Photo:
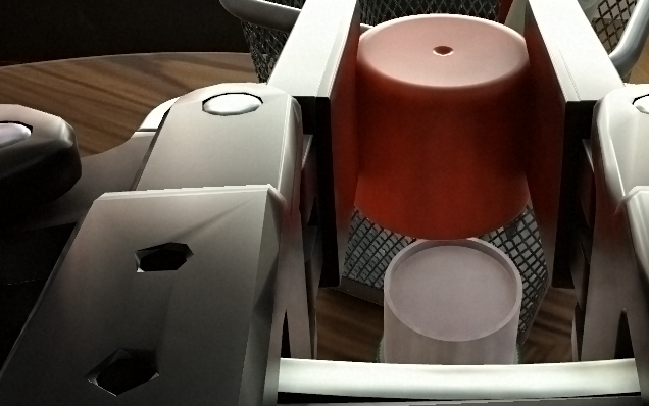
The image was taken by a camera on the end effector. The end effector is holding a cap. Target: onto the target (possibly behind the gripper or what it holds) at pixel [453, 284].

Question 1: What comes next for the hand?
Swing the cap's back end 8.0° towards the camera, pivoting on its bottom. Move the cap 0.0029 m right and 0.0038 m away from the camera. Then guide it straight on.
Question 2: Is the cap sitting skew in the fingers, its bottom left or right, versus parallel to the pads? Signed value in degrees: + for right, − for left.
-0.7
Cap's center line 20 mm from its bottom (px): (442, 60)
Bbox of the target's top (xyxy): [383, 233, 522, 341]
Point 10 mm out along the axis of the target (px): (455, 242)
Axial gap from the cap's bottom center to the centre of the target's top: 0.0258 m
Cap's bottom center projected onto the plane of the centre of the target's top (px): (434, 300)
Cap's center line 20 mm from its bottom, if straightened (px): (444, 71)
